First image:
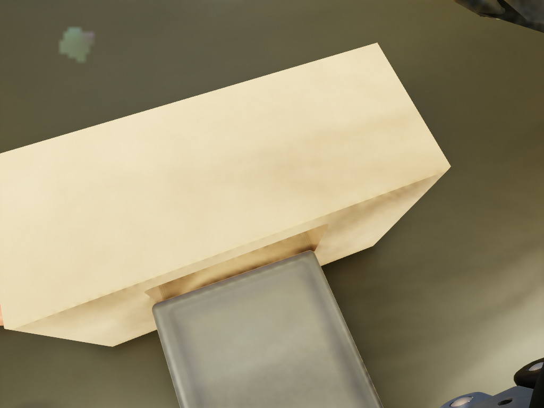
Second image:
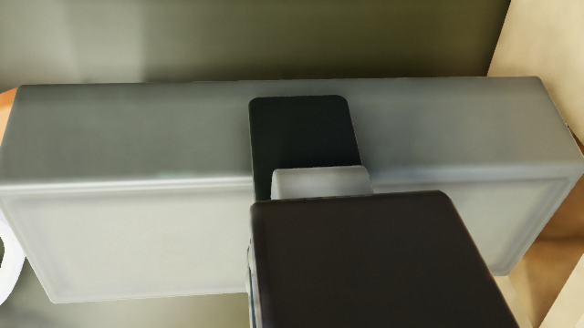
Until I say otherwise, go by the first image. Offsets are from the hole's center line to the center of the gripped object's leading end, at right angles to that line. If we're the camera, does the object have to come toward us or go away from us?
toward us
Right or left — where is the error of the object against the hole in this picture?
Left
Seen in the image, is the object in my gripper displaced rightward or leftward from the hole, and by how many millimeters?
Leftward, 5 mm
